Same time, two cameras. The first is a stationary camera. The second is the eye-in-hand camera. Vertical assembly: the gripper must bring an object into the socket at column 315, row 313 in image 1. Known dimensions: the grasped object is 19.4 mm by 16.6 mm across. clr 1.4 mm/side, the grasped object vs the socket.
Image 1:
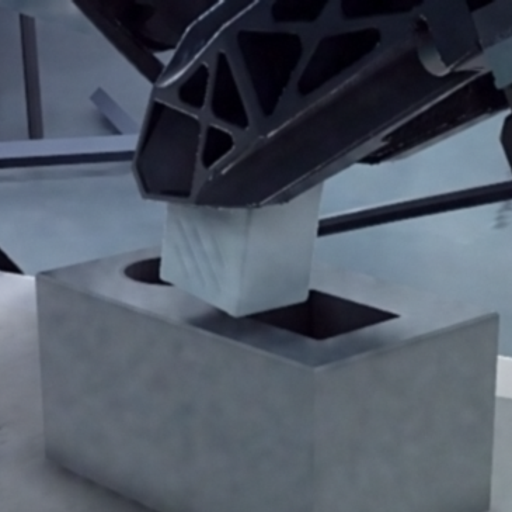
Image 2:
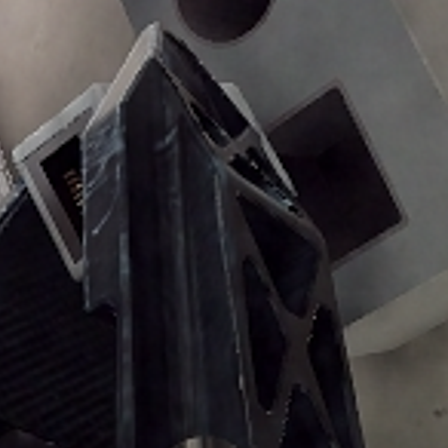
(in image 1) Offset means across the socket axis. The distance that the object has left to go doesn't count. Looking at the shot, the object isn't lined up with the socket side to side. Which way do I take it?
Right
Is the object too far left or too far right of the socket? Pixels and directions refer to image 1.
left
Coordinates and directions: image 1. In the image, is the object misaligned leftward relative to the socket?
Yes
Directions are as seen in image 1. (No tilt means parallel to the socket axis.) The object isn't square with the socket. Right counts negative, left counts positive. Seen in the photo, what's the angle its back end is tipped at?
-7°
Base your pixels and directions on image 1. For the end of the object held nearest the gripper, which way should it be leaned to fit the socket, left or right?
left
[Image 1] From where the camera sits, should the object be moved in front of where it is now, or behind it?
behind
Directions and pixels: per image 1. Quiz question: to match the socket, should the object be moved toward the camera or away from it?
Away from it
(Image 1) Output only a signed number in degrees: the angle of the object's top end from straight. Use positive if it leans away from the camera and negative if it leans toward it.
-4
